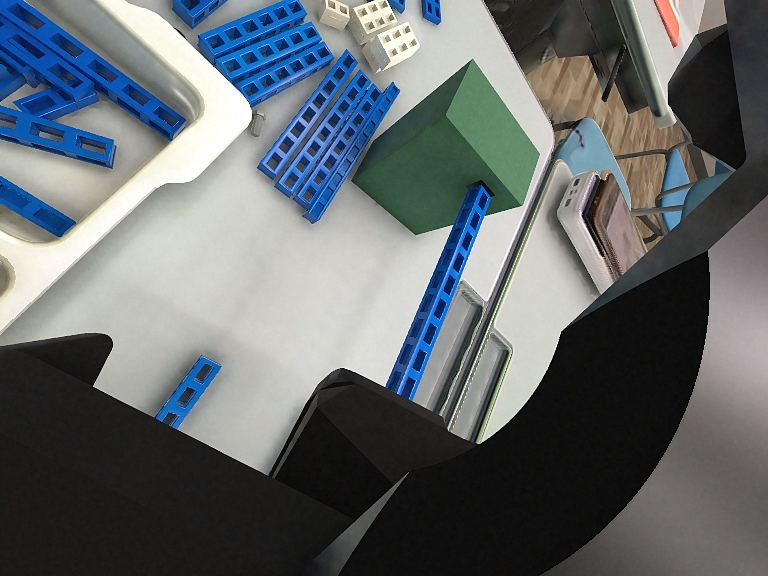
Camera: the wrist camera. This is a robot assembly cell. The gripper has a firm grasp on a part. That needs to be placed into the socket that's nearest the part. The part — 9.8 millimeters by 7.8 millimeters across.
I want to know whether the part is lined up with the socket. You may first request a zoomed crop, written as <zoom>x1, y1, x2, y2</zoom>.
<zoom>450, 150, 550, 250</zoom>
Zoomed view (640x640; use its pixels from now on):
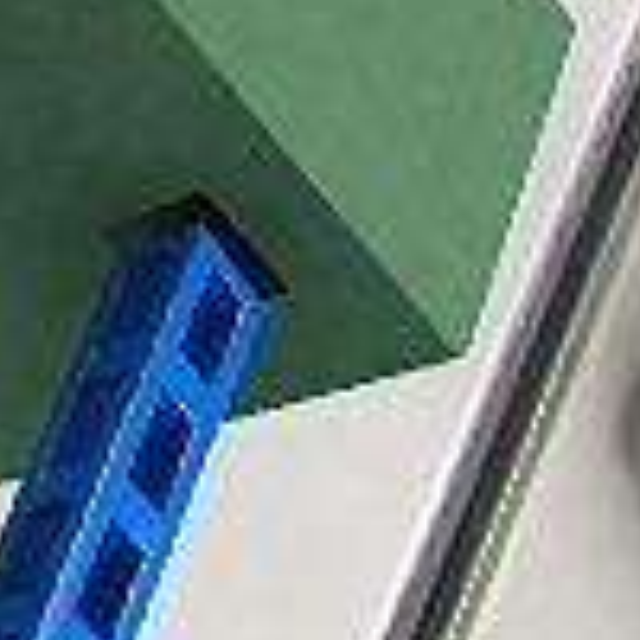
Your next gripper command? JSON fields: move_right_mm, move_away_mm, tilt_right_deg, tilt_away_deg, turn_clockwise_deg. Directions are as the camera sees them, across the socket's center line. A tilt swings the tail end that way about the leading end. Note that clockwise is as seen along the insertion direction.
{"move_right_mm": -0.3, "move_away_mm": 2.7, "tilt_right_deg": 1, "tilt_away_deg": 0, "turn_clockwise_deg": -6}
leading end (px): (192, 277)
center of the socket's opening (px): (194, 261)
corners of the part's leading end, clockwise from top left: (116, 245), (204, 221), (268, 308), (180, 329)
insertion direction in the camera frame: [0.40, -0.87, 0.30]
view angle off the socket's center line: 50 degrees
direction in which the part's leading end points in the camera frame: [0.41, -0.86, 0.29]
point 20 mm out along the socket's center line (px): (114, 465)
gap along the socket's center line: 4 mm
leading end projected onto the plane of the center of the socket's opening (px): (206, 240)
